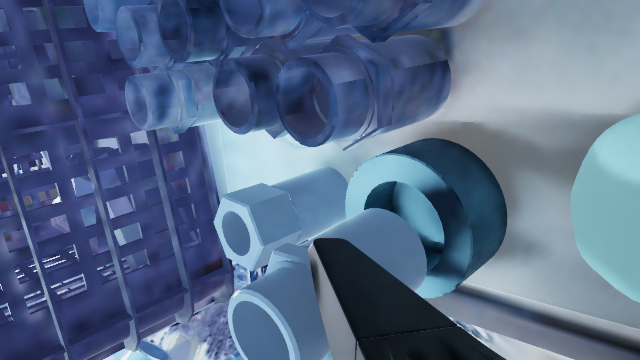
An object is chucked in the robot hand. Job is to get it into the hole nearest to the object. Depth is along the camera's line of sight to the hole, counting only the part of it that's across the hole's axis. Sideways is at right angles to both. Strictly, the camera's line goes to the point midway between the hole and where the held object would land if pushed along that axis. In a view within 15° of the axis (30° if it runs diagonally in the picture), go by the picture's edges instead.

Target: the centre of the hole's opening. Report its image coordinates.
(400, 227)
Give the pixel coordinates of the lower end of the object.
(385, 251)
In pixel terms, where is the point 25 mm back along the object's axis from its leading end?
(338, 284)
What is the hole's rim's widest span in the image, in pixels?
99
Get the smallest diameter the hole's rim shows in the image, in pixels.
72
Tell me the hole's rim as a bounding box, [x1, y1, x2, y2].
[363, 181, 444, 273]
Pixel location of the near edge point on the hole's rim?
(434, 207)
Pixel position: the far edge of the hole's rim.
(372, 245)
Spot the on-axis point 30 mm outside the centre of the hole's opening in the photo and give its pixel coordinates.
(343, 261)
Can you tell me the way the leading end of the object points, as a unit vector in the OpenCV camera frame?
[0.65, -0.27, 0.70]
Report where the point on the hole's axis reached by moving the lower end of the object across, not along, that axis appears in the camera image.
(379, 240)
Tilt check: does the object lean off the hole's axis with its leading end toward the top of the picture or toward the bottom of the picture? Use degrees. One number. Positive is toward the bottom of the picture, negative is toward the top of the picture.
-2.2
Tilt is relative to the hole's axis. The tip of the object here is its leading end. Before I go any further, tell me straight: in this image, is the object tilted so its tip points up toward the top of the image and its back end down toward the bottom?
Yes
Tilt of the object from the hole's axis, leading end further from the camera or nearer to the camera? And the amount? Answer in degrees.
3.6 deg further
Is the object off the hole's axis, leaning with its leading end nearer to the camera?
No
